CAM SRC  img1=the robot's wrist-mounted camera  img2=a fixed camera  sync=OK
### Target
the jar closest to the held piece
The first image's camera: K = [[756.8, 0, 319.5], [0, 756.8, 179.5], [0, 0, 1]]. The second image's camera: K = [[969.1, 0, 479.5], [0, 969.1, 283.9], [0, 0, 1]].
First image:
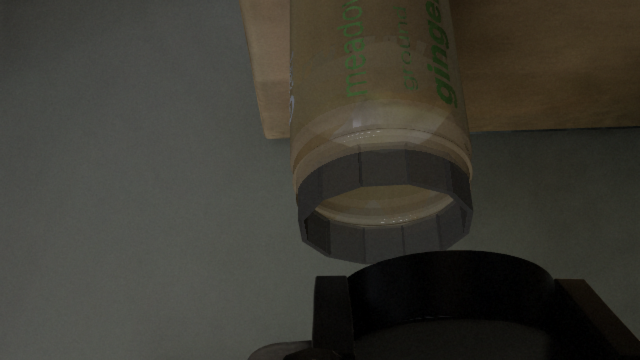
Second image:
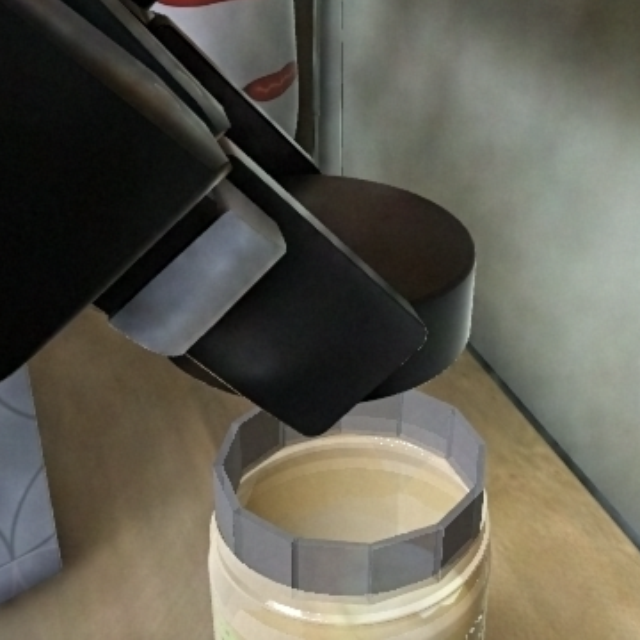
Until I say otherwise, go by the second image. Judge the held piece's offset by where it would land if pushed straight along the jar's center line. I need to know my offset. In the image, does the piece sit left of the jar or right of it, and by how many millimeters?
Left of it, 6.2 mm
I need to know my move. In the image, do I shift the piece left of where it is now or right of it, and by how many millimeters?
Right of it, 6.2 mm
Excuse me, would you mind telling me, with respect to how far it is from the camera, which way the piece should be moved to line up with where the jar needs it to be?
Nearer the camera
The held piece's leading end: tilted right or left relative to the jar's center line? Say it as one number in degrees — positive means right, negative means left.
-2
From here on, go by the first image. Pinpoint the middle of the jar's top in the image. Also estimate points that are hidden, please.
[385, 226]
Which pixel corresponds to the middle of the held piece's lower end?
[443, 295]
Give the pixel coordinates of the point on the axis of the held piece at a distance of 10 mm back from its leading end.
[446, 337]
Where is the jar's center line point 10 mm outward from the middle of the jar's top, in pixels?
[387, 264]
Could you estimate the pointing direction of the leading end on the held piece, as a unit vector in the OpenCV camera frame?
[0.00, -0.86, 0.50]
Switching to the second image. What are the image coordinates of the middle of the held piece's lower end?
[315, 315]
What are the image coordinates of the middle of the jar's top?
[353, 454]
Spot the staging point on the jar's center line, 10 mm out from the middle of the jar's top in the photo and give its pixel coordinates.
[354, 401]
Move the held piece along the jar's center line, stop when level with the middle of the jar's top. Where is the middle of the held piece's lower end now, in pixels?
[315, 415]
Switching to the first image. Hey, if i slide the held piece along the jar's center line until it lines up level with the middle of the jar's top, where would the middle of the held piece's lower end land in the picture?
[435, 220]
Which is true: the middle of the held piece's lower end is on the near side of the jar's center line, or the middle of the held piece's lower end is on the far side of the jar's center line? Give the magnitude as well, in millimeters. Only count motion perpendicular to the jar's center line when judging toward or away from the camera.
1.2 mm to the near side
